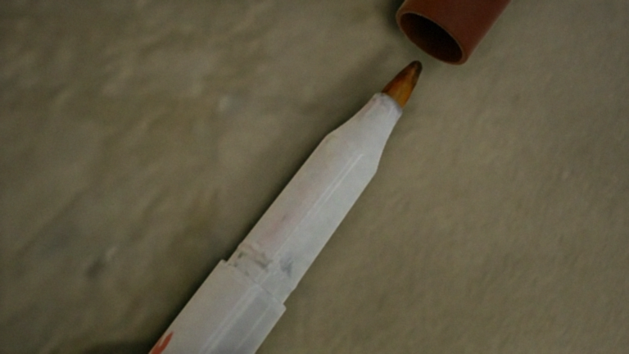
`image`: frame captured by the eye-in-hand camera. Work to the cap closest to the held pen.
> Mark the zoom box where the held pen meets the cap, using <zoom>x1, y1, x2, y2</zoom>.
<zoom>230, 0, 500, 270</zoom>
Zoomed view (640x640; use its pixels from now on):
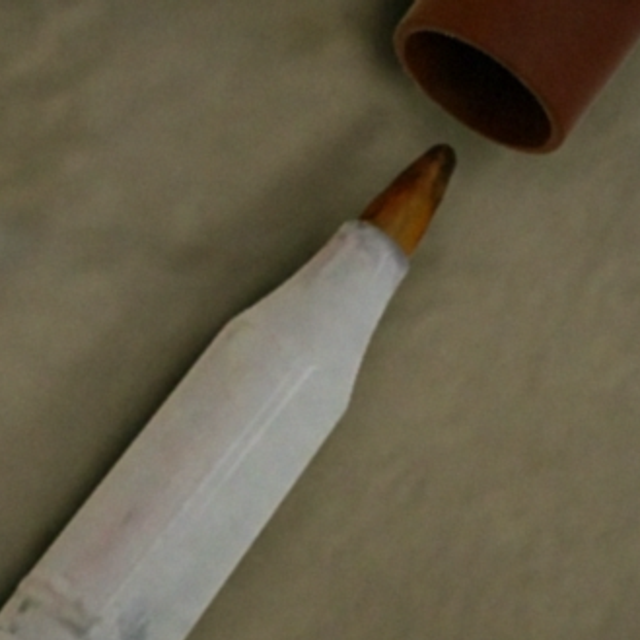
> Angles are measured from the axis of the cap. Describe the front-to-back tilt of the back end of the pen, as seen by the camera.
Leaning toward the camera
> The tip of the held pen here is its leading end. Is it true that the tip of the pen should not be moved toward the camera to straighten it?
No
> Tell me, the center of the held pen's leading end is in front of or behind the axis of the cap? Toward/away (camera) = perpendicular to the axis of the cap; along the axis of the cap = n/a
Behind
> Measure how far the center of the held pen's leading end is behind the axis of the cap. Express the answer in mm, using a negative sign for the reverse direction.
5.3
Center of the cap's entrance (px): [476, 90]
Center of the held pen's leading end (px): [449, 148]
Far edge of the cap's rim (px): [457, 117]
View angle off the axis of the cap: 68°
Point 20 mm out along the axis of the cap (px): [256, 388]
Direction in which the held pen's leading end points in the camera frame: [0.59, -0.78, 0.23]
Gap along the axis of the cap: 1.5 mm
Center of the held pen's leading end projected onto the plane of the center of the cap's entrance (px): [464, 127]
